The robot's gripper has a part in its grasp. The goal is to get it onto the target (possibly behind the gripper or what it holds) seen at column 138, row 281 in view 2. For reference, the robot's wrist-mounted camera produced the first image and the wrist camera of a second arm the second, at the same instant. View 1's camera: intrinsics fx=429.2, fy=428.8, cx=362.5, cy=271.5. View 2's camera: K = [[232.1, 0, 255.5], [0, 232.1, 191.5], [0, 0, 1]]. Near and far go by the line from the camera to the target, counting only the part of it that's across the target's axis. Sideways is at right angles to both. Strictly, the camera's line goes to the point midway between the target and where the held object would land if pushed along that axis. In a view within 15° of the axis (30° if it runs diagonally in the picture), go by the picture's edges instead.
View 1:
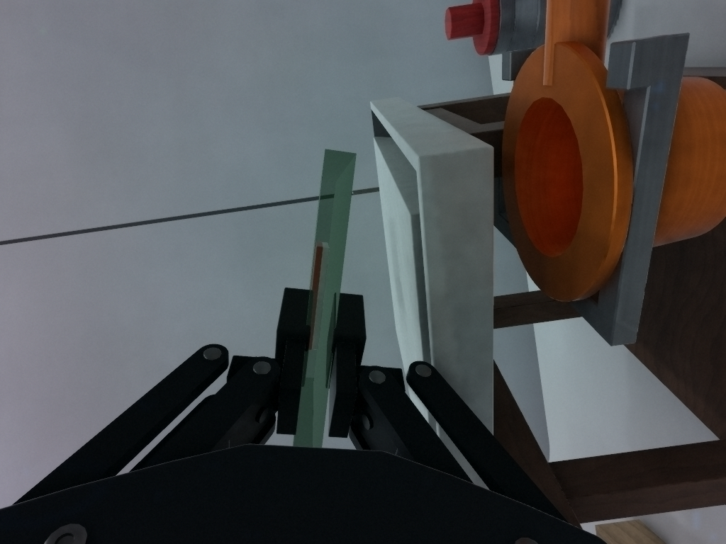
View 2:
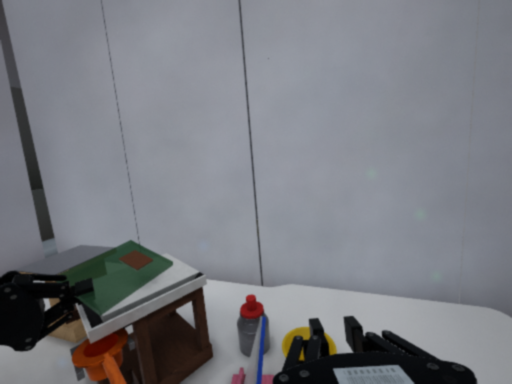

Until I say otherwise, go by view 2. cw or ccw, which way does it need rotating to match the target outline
cw

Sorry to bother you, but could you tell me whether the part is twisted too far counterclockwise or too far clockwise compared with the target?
Counterclockwise

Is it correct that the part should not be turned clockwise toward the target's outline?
No

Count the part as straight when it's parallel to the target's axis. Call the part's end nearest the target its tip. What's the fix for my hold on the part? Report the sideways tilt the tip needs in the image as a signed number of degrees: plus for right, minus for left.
2°

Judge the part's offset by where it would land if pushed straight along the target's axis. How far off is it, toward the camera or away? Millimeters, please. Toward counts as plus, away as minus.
+15.9 mm

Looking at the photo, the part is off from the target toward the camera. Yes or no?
Yes

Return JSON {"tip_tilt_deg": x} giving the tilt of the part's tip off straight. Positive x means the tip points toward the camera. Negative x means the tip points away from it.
{"tip_tilt_deg": -16}

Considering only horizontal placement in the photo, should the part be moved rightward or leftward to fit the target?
It should be moved rightward.

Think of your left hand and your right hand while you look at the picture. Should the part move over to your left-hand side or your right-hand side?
It should move over to the right-hand side.

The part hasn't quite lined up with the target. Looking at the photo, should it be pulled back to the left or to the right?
It should be pulled back to the right.
